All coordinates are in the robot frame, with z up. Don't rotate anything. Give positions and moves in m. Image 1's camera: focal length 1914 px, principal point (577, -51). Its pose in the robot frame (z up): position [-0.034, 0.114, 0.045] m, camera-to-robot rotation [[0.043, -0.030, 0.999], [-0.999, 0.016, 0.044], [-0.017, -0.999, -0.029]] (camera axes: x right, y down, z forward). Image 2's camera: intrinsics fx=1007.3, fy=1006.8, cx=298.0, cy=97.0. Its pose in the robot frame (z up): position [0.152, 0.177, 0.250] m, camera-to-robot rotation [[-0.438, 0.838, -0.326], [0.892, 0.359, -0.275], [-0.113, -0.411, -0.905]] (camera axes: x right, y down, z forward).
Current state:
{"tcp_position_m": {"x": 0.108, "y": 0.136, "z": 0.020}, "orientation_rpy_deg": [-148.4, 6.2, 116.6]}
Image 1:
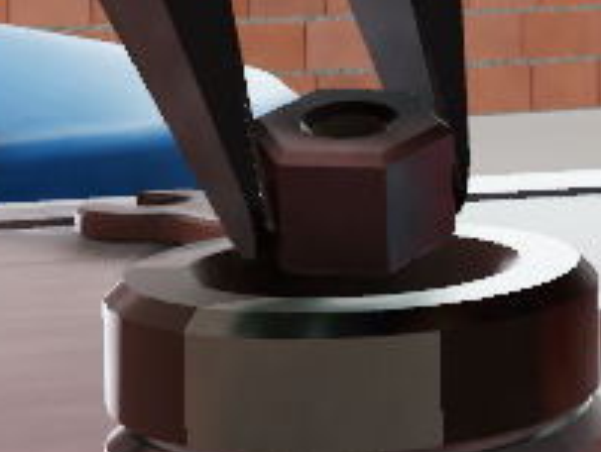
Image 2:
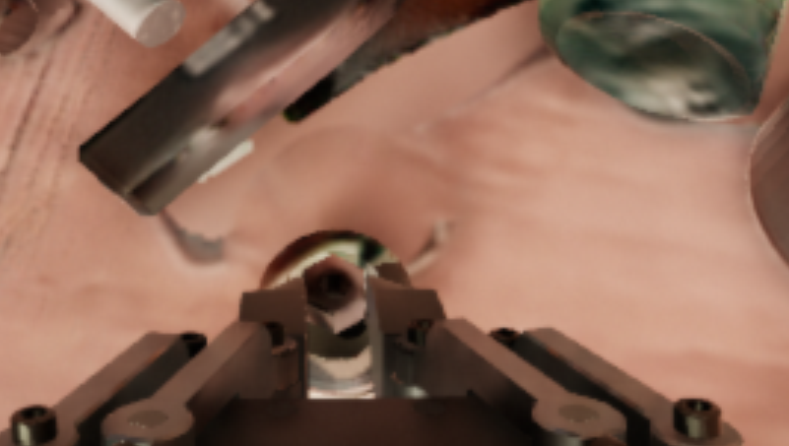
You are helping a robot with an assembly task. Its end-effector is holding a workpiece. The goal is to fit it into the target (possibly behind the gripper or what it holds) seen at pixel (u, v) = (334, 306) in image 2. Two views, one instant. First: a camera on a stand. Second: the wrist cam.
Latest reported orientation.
[-148.4, 6.2, 116.6]
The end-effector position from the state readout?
{"x": 0.108, "y": 0.136, "z": 0.020}
